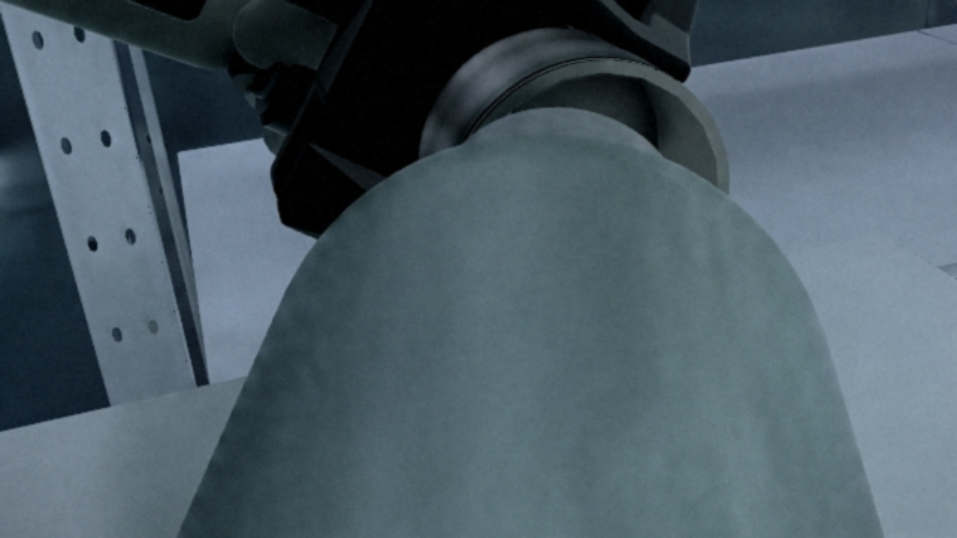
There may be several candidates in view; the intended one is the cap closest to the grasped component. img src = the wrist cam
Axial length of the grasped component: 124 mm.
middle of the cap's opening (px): (592, 205)
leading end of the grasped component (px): (556, 226)
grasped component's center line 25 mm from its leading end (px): (550, 308)
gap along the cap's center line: 10 mm
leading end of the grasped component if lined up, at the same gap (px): (612, 226)

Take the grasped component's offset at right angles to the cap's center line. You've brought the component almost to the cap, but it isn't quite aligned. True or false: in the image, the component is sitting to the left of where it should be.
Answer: True

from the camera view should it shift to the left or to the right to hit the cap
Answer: to the right

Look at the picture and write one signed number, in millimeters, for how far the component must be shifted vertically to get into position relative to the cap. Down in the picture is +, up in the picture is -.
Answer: +1 mm

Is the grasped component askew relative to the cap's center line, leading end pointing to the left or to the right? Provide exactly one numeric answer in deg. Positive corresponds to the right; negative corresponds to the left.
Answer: 19

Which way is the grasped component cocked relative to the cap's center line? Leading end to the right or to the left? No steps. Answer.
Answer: right

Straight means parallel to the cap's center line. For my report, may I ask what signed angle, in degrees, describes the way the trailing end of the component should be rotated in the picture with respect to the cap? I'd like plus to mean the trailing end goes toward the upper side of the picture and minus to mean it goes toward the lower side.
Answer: +7°

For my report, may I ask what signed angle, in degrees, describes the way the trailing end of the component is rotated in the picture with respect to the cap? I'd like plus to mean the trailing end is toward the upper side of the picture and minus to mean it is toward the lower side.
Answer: -7°
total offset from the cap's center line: 10 mm
